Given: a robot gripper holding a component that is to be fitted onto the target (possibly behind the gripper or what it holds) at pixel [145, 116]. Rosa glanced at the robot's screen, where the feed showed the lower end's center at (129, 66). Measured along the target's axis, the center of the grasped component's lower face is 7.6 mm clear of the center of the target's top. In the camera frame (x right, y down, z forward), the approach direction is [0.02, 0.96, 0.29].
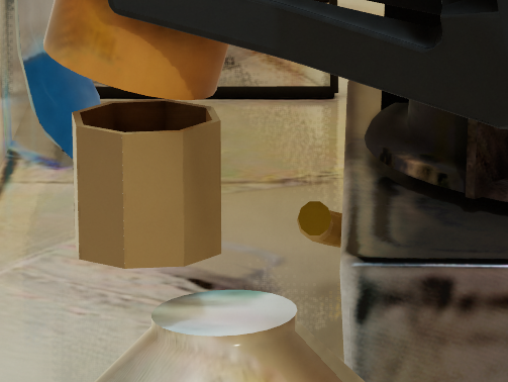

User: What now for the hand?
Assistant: Tilt the component's upper end 16° left and 4° away from the camera, pivoting on its lower end. Shift the component 3 mm right and 8 mm toward the camera. Then guide it straight on.
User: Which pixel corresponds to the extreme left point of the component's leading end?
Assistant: (42, 43)
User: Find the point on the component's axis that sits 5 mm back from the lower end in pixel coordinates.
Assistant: (136, 41)
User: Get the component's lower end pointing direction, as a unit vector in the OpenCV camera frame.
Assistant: [-0.26, 0.90, 0.34]
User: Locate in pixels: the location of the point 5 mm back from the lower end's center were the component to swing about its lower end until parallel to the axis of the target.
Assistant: (129, 40)
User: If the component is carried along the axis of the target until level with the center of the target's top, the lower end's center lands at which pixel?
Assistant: (130, 106)
